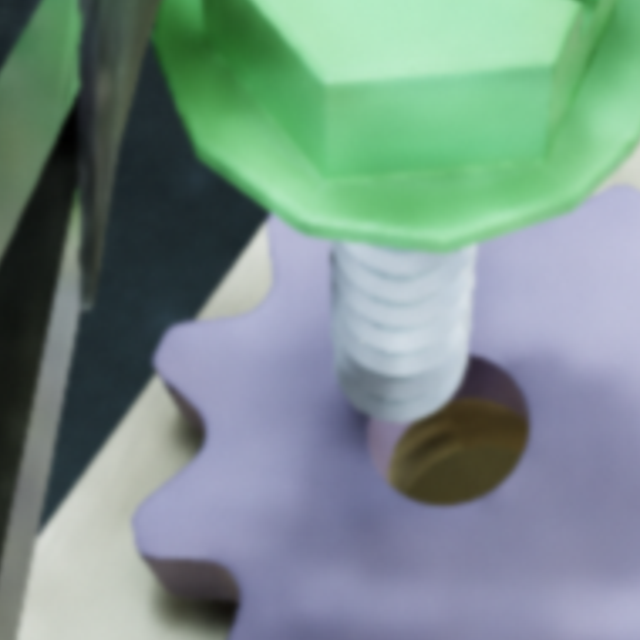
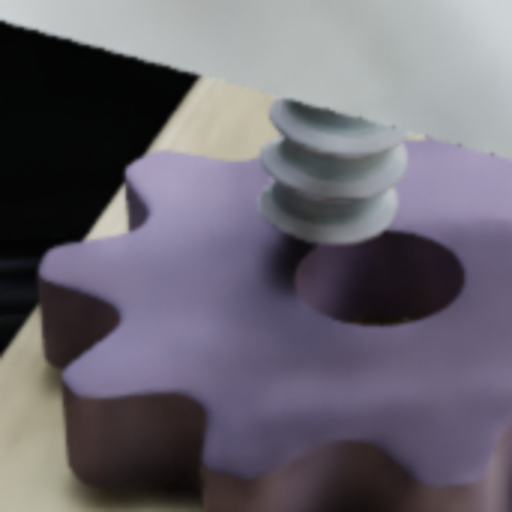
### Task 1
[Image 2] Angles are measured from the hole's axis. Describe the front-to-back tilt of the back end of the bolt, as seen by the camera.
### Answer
Leaning away from the camera

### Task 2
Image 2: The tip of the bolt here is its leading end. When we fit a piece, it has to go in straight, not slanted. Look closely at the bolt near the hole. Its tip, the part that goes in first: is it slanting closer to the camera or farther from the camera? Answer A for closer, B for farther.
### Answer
A

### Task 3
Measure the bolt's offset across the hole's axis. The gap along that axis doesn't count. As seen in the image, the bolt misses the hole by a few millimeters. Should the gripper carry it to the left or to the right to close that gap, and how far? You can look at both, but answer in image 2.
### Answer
To the right, 4.2 mm

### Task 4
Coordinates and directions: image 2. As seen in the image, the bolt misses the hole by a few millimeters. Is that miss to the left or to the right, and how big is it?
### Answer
To the left, 4.2 mm

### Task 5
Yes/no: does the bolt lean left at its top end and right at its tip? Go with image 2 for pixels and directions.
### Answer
no

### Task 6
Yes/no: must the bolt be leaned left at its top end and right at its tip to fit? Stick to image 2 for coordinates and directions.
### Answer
yes

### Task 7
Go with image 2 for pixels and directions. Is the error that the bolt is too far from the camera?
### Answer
Yes

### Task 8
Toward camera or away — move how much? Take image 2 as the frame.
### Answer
3.2 mm toward the camera.
